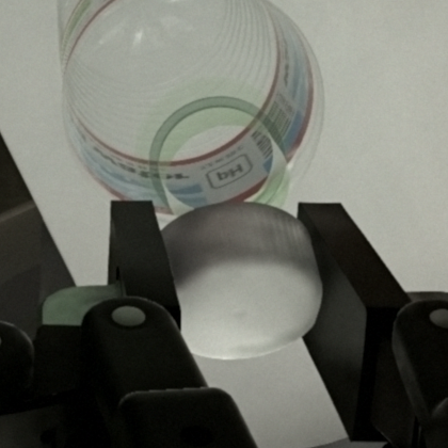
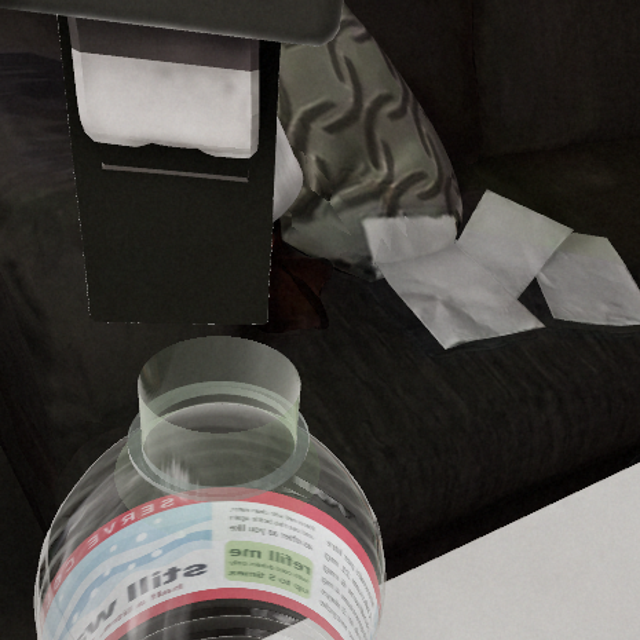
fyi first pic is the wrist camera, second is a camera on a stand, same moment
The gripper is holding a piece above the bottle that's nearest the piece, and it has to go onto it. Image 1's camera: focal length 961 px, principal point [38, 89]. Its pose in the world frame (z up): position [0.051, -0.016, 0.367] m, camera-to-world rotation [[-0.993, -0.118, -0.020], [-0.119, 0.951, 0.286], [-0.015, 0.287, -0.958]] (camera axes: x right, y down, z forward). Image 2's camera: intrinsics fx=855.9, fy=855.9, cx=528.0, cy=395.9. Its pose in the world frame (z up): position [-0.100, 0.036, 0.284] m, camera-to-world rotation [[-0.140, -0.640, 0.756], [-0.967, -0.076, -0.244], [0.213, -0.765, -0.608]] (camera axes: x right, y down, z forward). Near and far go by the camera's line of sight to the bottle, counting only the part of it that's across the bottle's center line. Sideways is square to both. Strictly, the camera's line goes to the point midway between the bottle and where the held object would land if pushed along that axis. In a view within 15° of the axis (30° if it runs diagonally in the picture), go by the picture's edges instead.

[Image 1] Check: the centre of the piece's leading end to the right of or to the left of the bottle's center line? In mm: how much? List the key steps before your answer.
Leading end at [228, 257], bottle at [217, 163]
Gap along the axis ≈ 39.2 mm
Pushed straight on, it lands at [195, 170]
Its miss has a component of 23.5 px left
Scale that way ≈ 4.94 px/mm
Offset = 23.5 / 4.94 = 4.8 mm
So: Left, 4.8 mm
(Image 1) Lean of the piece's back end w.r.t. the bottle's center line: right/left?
Left
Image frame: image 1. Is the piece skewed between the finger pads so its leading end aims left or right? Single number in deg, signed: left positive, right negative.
0
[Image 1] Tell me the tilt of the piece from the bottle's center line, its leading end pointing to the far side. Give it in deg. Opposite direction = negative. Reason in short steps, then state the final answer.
If it were straight, the piece would be seen about 28° from end-on
It's seen about 51° from end-on
Its back end leans 51 - 28 = 23° to the far side, so its leading end points to the near side
So: -23
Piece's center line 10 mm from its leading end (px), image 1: [238, 307]
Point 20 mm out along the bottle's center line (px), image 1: [235, 202]
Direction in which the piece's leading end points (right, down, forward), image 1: [0.00, -0.65, 0.76]
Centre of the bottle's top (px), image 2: [221, 433]
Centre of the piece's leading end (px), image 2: [208, 203]
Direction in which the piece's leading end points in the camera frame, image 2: [0.18, 0.69, 0.70]
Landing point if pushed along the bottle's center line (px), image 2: [211, 415]
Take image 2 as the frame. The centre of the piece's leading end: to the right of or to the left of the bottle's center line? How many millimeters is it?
Left, 1.5 mm
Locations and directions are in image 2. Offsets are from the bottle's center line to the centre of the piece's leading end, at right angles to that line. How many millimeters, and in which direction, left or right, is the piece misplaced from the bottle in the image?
1.5 mm, left
